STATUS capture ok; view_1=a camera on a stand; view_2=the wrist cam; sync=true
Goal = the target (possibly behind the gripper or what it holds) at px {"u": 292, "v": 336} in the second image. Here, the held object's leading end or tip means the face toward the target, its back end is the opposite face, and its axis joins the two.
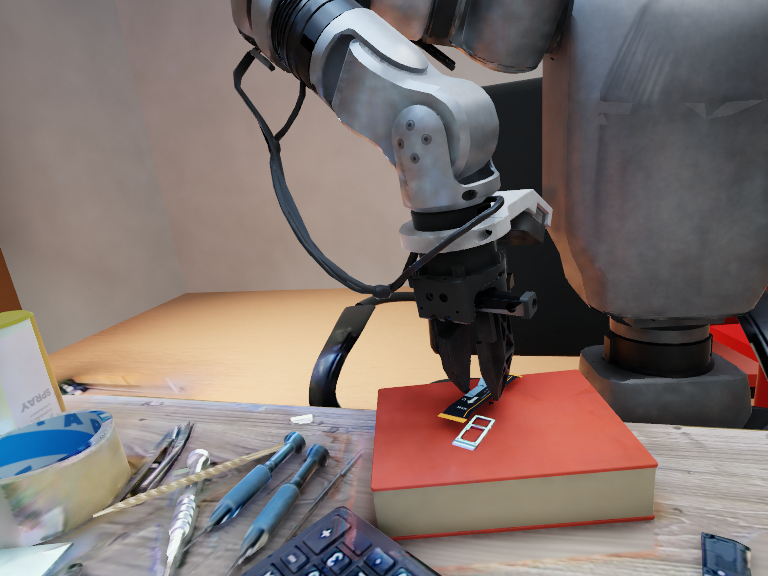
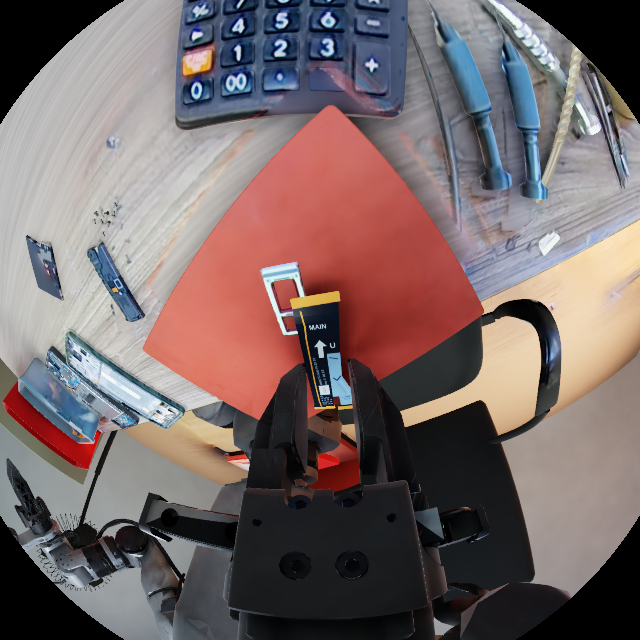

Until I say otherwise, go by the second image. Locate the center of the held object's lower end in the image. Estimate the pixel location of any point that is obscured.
(324, 368)
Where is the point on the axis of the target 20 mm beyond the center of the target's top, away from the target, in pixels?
(288, 367)
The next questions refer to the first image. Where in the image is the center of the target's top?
(491, 418)
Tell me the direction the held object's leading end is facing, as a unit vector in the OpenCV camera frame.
[0.06, 0.98, 0.20]
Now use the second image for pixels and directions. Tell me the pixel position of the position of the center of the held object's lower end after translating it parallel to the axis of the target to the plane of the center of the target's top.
(324, 358)
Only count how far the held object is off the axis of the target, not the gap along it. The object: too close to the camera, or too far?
Too far
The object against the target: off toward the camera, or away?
away
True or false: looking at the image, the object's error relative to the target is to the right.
True
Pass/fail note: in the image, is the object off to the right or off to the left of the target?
Off to the right
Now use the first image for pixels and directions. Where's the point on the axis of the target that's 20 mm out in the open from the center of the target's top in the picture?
(490, 392)
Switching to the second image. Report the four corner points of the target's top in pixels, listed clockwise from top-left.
(330, 100), (488, 312), (281, 431), (140, 350)
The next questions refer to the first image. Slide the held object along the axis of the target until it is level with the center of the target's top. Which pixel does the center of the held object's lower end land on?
(485, 402)
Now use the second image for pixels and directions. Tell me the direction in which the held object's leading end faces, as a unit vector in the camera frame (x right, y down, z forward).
[0.00, -0.69, 0.73]
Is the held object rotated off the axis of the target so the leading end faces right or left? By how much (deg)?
left, 1 deg
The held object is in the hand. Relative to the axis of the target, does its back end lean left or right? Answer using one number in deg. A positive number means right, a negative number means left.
+1
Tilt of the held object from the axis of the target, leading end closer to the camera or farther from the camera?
closer
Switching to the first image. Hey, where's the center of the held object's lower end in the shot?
(484, 394)
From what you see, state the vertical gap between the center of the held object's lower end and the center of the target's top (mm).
6.9 mm
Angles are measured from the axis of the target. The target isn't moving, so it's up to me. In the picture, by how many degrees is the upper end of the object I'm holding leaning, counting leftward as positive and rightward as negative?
-2°
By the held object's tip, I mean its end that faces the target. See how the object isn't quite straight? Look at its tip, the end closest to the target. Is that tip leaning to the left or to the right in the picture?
Left
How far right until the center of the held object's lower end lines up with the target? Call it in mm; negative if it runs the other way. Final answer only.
+4.0
